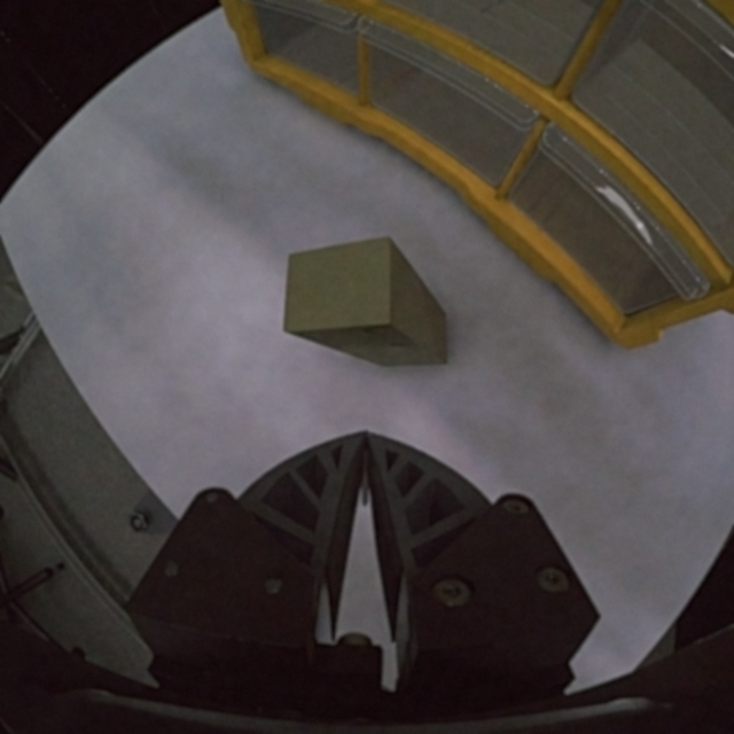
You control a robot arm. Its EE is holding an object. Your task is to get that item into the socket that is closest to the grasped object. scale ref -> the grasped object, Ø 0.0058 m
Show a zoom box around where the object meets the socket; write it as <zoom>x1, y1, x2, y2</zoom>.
<zoom>250, 260, 540, 550</zoom>
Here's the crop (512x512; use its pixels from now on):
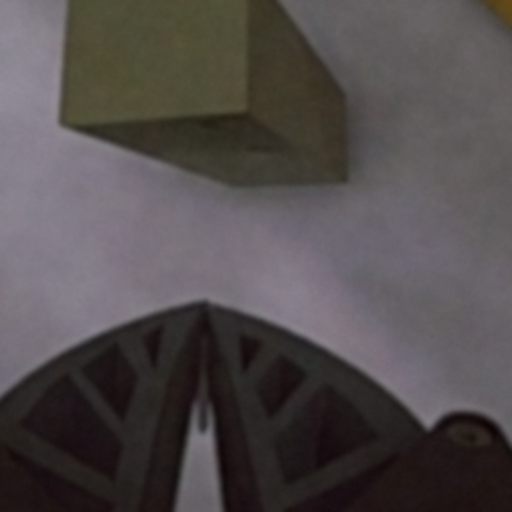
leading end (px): [205, 305]
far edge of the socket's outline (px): [221, 129]
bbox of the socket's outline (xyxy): [199, 120, 243, 129]
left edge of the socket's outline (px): [199, 124]
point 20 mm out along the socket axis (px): [220, 227]
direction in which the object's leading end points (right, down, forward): [0.02, -0.99, 0.12]
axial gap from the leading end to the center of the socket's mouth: 34.9 mm
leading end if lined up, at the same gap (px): [218, 305]
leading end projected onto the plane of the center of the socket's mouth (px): [208, 122]

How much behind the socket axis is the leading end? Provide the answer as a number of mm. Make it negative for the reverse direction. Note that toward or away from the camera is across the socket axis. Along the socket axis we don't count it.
-2.4

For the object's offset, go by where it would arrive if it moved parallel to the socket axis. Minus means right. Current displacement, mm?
2.6 mm

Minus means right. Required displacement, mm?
-2.6 mm
